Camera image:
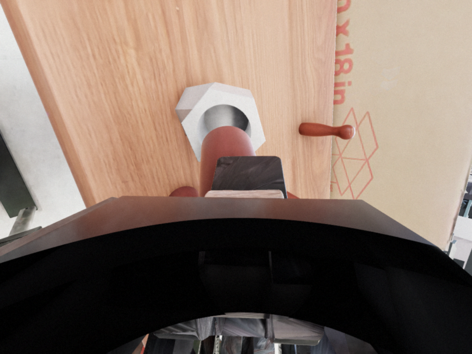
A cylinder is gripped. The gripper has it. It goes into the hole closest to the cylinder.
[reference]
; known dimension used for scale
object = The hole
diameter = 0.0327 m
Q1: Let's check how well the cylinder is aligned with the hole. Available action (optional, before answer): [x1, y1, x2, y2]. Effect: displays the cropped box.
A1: [140, 60, 270, 190]
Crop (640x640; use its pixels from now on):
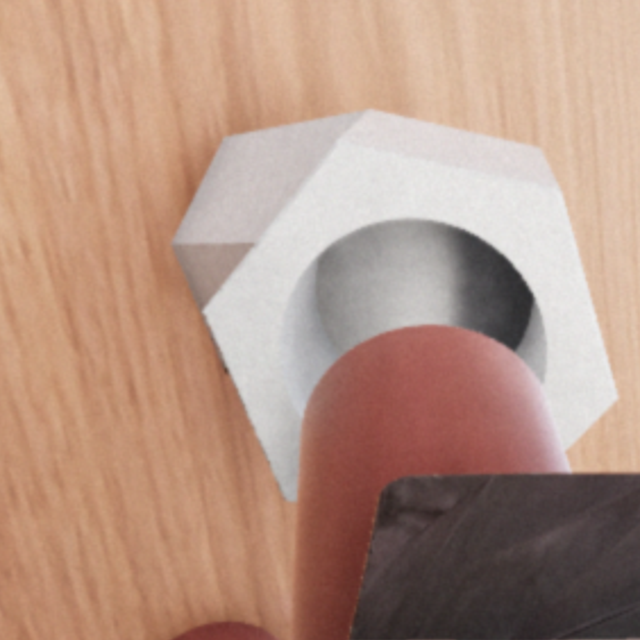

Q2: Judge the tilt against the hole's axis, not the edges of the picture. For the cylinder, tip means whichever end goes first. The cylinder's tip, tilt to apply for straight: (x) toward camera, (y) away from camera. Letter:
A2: y

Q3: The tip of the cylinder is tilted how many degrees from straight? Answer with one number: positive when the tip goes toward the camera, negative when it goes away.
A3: +9°

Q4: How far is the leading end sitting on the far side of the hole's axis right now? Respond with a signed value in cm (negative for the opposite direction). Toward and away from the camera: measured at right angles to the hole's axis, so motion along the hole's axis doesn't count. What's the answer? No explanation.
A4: 0.3

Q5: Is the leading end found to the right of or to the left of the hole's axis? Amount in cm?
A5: 0.3 cm right

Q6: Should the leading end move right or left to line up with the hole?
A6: Left

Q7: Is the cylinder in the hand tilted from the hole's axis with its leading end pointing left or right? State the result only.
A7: Left

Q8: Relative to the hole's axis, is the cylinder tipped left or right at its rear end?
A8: Right
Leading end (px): (428, 440)
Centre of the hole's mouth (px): (413, 357)
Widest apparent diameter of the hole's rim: 269 px
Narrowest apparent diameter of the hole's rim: 260 px
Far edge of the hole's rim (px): (397, 480)
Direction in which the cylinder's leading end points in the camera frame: [-0.10, -0.60, 0.79]
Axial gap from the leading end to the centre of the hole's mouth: 2.0 cm
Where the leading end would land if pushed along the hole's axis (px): (434, 383)
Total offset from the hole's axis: 0.4 cm
